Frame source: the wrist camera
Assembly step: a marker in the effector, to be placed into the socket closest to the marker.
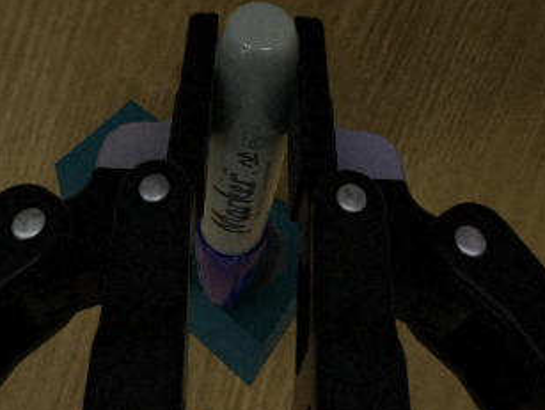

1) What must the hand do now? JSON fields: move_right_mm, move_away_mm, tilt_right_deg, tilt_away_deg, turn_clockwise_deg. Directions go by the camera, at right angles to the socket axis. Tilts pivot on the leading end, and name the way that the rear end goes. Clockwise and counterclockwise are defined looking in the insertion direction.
{"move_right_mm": 5.4, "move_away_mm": 13.5, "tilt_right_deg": 0, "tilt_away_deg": 2, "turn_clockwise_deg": 0}

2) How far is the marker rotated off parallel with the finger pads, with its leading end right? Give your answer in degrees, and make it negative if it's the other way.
-1.3
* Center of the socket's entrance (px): [245, 248]
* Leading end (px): [224, 281]
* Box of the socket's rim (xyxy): [210, 214, 280, 285]
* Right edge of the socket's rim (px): [280, 254]
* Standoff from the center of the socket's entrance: 2.7 mm
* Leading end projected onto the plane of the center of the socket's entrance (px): [223, 285]
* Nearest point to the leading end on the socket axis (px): [246, 244]
